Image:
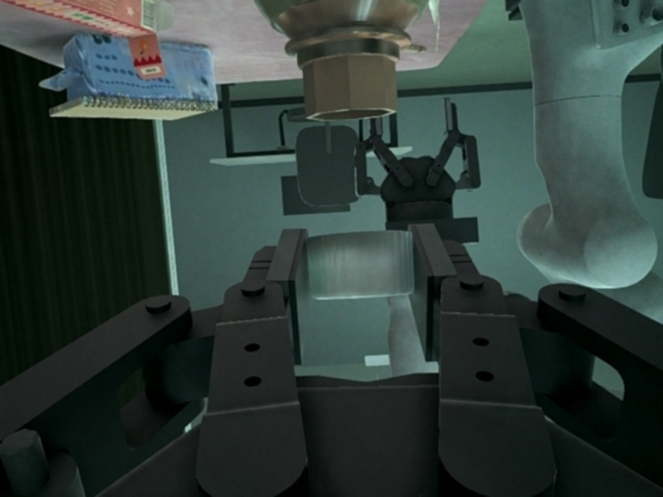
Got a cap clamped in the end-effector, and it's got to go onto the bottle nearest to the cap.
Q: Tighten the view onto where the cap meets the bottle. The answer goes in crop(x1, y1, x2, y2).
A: crop(240, 60, 510, 330)
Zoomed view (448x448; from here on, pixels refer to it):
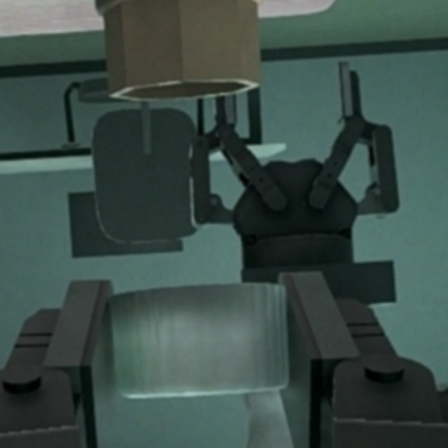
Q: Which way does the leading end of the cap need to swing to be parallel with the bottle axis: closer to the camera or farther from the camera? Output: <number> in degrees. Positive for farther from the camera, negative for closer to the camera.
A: -10
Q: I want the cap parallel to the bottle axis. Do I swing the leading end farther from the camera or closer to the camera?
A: closer
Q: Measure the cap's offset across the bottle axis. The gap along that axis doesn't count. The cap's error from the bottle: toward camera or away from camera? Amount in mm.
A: Away from camera, 5 mm.
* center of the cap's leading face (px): [197, 291]
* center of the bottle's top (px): [185, 90]
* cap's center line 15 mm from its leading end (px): [203, 383]
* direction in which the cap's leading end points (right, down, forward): [-0.05, -1.00, 0.06]
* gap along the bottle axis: 32 mm
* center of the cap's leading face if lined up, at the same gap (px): [196, 295]
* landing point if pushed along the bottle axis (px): [186, 94]
